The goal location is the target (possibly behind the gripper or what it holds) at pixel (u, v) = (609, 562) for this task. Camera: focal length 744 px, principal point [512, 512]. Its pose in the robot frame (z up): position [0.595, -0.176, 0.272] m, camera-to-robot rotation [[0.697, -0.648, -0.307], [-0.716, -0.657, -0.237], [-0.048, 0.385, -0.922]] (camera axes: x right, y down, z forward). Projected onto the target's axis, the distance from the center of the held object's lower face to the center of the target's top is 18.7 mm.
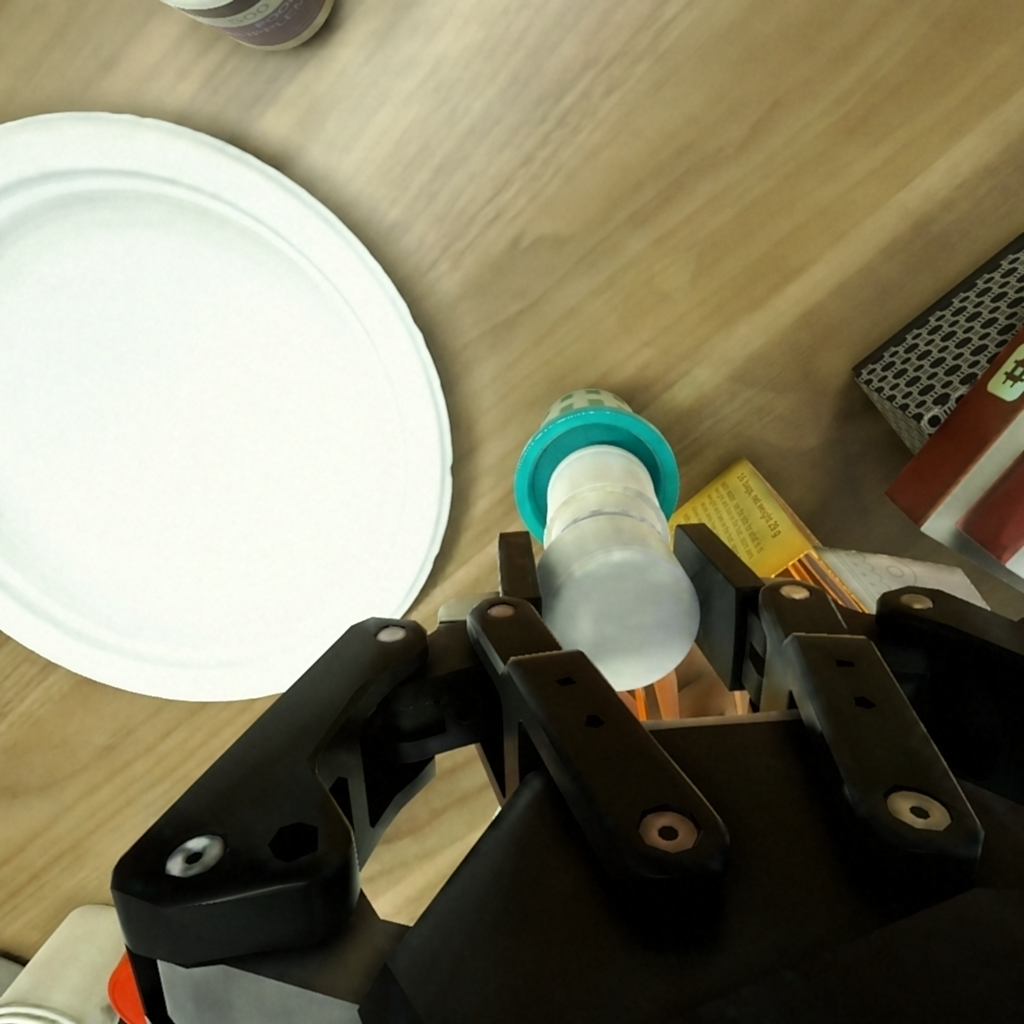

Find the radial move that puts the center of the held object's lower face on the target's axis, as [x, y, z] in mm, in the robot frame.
[-1.3, -4.9, 0.0]

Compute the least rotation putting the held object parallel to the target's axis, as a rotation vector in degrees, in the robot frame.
[-4, -6, 0]

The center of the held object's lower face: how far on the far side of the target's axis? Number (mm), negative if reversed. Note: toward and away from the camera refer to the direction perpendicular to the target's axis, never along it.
-4.7

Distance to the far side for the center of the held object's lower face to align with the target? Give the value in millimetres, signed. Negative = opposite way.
4.7

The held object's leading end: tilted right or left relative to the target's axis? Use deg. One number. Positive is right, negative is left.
-7
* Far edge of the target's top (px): [617, 613]
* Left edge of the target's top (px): [550, 571]
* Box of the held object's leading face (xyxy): [534, 515, 675, 644]
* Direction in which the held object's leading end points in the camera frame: [-0.07, -0.35, 0.93]
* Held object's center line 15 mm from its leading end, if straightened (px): [610, 616]
